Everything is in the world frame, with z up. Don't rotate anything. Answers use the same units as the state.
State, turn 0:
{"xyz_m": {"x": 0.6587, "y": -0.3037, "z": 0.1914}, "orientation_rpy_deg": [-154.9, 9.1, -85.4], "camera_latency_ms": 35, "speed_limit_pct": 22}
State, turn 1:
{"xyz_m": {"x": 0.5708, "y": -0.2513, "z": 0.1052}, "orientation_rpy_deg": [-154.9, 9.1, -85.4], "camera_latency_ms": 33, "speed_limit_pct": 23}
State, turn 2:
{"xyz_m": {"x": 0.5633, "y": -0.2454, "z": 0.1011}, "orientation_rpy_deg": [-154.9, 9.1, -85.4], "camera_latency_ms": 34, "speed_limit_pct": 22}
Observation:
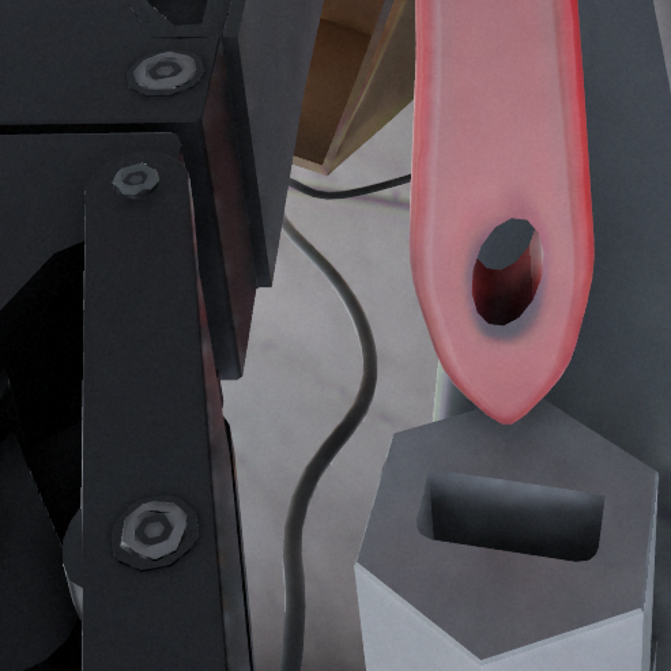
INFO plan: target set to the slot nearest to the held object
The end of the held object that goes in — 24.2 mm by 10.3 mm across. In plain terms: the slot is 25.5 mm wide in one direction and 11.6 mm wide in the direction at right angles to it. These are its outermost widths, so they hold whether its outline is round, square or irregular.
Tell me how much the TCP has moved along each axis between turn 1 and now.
{"x": -0.0075, "y": 0.0059, "z": -0.0041}
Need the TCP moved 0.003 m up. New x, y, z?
{"x": 0.5633, "y": -0.2454, "z": 0.1041}
